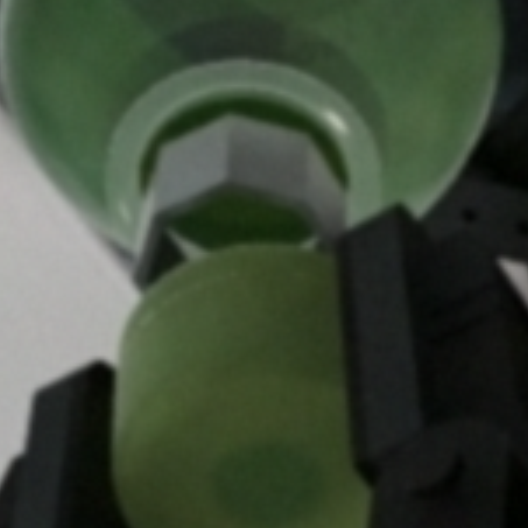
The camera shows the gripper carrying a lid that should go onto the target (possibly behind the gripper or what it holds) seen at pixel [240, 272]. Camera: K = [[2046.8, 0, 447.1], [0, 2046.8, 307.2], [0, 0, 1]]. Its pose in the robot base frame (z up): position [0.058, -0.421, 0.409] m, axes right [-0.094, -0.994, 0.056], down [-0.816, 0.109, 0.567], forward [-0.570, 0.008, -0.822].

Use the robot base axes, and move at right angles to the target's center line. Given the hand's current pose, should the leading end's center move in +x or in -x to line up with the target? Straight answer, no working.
-x
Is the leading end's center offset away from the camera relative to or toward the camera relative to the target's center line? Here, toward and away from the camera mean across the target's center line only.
toward
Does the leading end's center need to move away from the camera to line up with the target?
yes
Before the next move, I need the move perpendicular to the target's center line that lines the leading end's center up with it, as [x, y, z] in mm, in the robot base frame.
[-6.6, 4.4, 0.0]
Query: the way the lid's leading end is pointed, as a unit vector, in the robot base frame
[0.03, 0.02, -1.00]
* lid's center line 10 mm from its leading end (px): (267, 429)
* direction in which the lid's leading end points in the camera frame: [-0.08, -0.59, 0.80]
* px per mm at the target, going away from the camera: 7.5
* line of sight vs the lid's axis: 38 degrees
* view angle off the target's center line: 34 degrees
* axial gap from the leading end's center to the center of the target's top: 27.2 mm
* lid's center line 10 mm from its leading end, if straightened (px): (264, 427)
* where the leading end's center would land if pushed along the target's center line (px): (270, 218)
